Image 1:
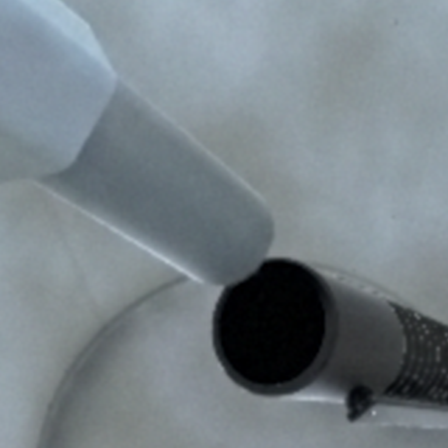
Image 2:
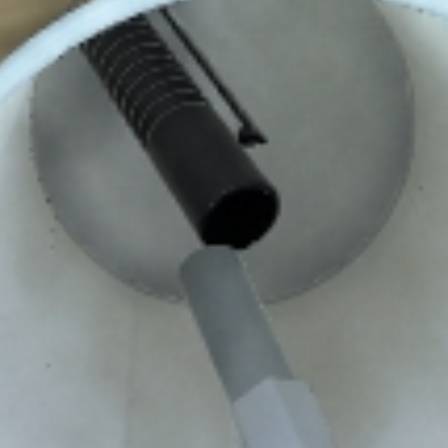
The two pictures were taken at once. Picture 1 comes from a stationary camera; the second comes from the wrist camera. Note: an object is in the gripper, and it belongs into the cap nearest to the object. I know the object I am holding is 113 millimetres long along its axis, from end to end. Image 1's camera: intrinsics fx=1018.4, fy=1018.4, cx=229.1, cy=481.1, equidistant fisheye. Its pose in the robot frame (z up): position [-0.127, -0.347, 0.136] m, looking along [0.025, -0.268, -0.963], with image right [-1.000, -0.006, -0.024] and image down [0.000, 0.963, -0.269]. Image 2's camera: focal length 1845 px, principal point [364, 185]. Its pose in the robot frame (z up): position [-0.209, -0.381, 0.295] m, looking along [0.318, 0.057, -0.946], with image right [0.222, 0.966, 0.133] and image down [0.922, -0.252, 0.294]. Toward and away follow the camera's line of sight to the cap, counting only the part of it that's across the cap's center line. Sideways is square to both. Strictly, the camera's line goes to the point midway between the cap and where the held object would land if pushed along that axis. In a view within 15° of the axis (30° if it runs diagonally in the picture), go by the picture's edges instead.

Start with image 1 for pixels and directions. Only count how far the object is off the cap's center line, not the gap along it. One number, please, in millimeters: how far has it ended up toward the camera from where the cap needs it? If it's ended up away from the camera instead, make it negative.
-4 mm
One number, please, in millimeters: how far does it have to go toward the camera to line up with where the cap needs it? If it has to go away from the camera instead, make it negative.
+4 mm
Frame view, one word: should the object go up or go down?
down
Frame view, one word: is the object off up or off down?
up
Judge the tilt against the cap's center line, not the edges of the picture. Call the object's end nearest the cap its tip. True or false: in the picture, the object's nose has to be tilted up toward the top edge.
True
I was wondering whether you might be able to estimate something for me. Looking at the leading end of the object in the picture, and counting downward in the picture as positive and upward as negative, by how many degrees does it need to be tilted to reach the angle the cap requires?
-9°
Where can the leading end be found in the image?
[225, 235]
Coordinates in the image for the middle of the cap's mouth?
[270, 326]
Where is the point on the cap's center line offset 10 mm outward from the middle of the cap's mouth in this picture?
[213, 313]
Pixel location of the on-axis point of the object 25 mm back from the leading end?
[54, 113]
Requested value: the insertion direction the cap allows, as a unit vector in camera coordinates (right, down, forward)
[0.48, -0.03, 0.87]
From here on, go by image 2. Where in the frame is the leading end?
[209, 270]
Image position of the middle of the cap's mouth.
[240, 218]
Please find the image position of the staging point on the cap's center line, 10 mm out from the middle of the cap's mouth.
[272, 265]
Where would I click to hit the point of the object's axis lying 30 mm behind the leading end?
[278, 428]
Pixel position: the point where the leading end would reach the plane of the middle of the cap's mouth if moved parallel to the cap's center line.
[193, 244]
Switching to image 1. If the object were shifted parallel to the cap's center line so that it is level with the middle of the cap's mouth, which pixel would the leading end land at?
[255, 246]
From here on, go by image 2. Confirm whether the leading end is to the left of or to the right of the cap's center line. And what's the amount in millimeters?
left, 7 mm
